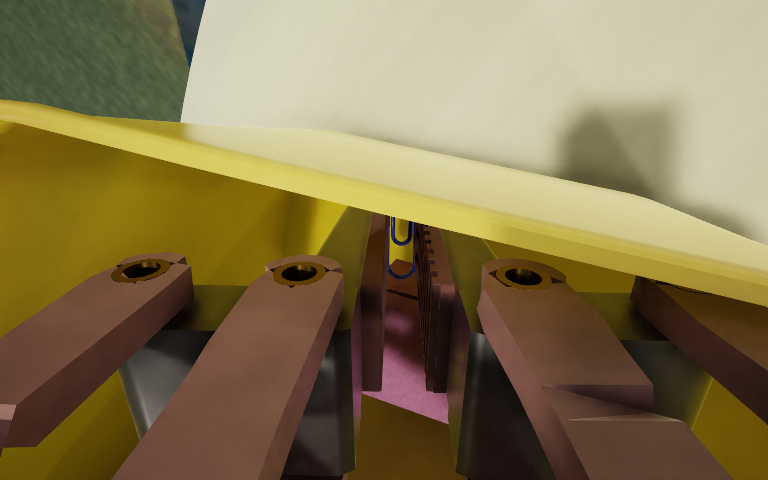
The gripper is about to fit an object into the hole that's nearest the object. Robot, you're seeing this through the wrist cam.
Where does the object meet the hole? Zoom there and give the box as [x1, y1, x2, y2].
[310, 200, 450, 340]
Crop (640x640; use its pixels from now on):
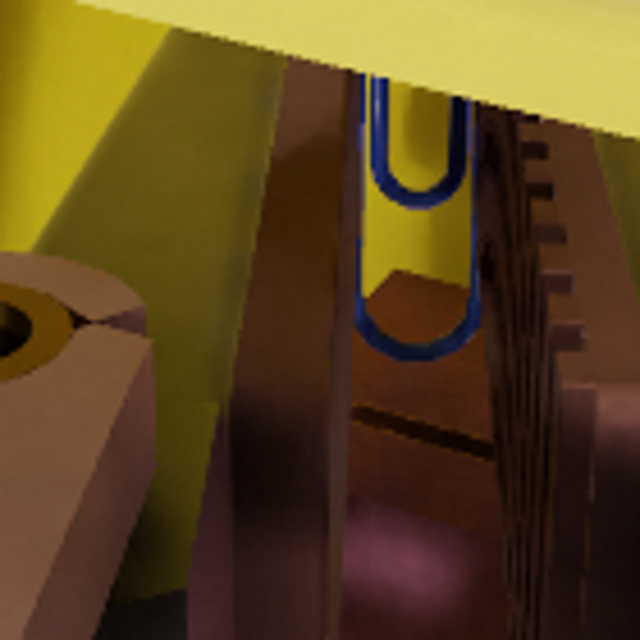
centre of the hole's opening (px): (429, 433)
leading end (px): (414, 362)
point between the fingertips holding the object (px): (420, 88)
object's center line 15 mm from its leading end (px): (419, 118)
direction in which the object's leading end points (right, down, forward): [-0.01, 0.99, 0.10]
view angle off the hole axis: 66°
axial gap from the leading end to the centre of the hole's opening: 5 mm
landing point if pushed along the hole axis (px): (401, 430)
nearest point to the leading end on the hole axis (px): (443, 366)
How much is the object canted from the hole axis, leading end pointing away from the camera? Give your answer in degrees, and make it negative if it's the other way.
-11
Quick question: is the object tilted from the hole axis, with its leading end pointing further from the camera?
no
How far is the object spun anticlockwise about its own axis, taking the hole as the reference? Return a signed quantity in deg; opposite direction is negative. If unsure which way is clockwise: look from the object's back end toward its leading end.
11
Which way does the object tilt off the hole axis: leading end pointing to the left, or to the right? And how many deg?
right, 10°
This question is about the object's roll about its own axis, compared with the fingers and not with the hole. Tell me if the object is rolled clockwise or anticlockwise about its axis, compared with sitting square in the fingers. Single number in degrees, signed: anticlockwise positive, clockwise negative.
-4
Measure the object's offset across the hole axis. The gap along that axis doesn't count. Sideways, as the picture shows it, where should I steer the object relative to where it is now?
Further right
